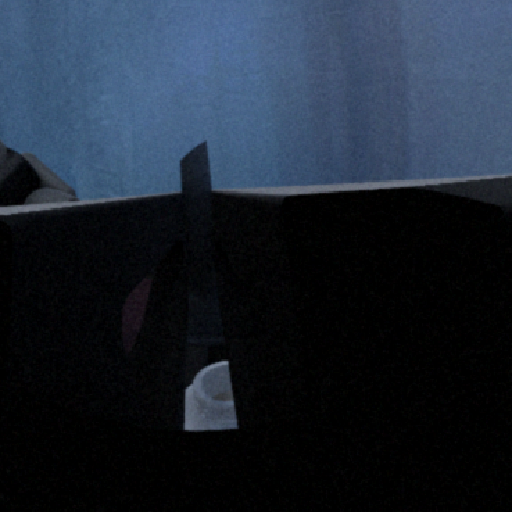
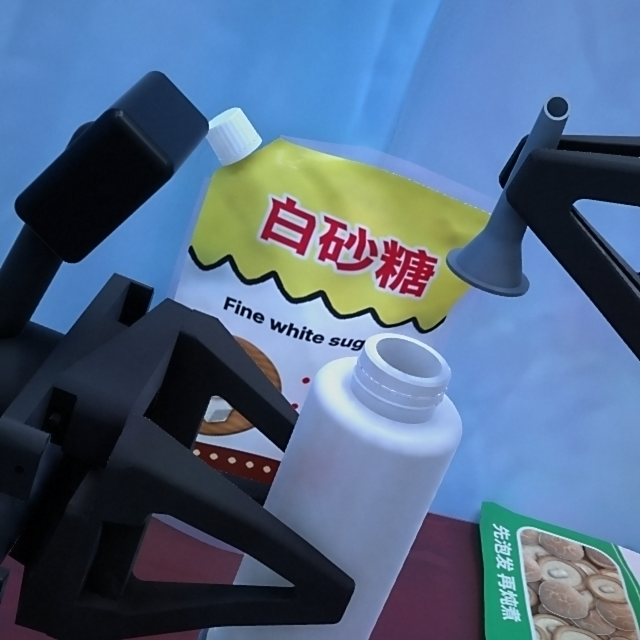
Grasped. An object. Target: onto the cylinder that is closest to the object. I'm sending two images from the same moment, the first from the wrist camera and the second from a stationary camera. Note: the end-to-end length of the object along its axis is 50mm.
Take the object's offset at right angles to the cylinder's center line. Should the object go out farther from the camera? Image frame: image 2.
Yes
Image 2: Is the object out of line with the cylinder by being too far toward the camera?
Yes
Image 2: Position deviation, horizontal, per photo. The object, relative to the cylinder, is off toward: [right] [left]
Right
